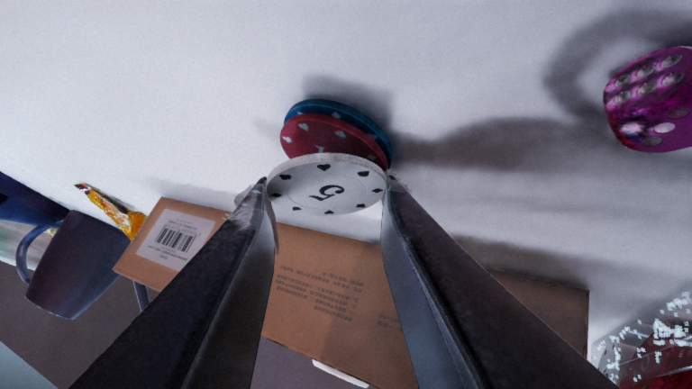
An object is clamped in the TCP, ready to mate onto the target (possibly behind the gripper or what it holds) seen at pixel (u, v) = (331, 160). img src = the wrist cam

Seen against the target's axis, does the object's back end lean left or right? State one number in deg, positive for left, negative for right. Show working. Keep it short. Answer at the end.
Leading end at x=327, y=185
10 mm back along its center line: x=327, y=213
If it were straight, that would be at x=315, y=211
The difference has a component of 12.4 px right
At about 3.18 px/mm, that's 12.4 / 3.18 = 3.9 mm
Its back end leans asin(3.9 / 10) = 23° that way, so its leading end points left
So: -23
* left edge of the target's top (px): x=278, y=135
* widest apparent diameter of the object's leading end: 120 px
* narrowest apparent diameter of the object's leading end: 57 px
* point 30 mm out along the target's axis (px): x=294, y=237
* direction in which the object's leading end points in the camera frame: [-0.05, -0.90, 0.44]
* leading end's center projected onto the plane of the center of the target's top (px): x=337, y=161
